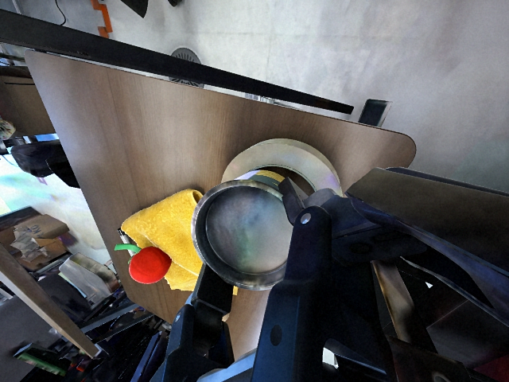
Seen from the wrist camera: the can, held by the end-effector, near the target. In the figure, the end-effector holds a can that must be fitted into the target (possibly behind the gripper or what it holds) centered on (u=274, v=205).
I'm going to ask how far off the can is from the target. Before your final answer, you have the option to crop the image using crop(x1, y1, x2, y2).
crop(210, 110, 380, 280)
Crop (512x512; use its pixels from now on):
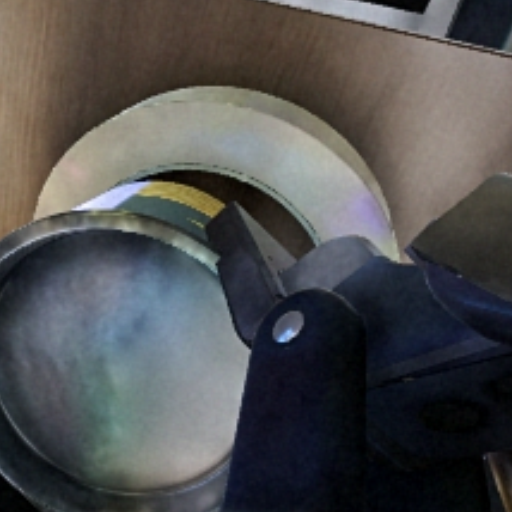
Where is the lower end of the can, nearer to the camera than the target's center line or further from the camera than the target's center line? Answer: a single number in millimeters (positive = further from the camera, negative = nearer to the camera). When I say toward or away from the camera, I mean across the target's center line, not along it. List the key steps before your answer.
Leading end at (156, 290), target at (194, 288)
Gap along the axis ≈ 10.9 mm
Pushed straight in, it lands at (166, 271)
Its miss has a component of 2.4 px nearer to the camera
Scale that way ≈ 2.68 px/mm
Offset = 2.4 / 2.68 = 0.9 mm
Answer: -0.9
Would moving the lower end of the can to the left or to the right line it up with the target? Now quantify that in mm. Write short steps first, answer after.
Leading end at (156, 290), target at (194, 288)
Gap along the axis ≈ 10.9 mm
Pushed straight in, it lands at (166, 271)
Its miss has a component of 32.2 px to the left
Scale that way ≈ 3.26 px/mm
Offset = 32.2 / 3.26 = 9.9 mm
Answer: Right, 9.9 mm
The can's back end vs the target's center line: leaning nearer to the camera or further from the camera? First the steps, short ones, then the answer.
If it were straight, the can would be seen about 36° from end-on
It's seen about 21° from end-on
Its back end leans 36 - 21 = 15° nearer to the camera, so its leading end points further from the camera
Answer: Nearer
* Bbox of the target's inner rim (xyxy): [81, 169, 327, 385]
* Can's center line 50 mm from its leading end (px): (114, 374)
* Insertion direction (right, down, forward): [0.33, -0.44, 0.84]
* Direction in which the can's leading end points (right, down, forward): [0.20, -0.24, 0.95]
